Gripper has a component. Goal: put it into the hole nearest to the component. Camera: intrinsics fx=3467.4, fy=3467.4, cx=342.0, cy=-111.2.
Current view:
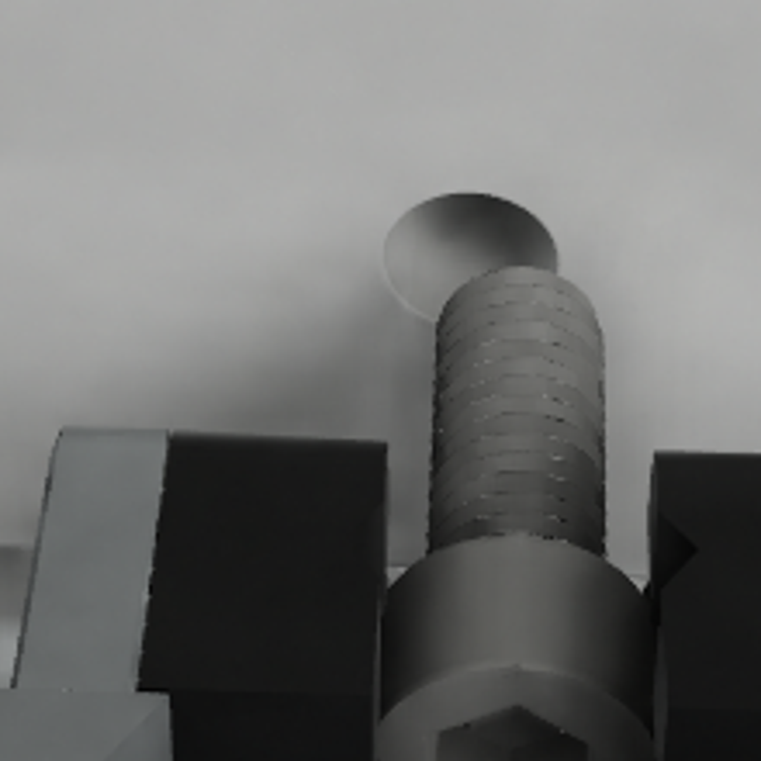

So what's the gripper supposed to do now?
Move the component 2.7 mm left and 3.2 mm farther from the camera. Then guide it straight in.

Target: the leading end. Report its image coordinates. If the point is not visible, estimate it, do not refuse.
(520, 330)

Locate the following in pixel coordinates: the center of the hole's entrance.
(470, 263)

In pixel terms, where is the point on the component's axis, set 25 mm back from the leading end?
(514, 715)

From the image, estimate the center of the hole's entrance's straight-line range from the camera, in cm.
18.3 cm

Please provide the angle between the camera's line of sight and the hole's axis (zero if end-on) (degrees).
40°

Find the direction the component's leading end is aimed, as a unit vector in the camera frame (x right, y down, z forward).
[0.05, -0.57, 0.82]

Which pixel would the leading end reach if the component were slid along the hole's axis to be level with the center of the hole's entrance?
(524, 219)
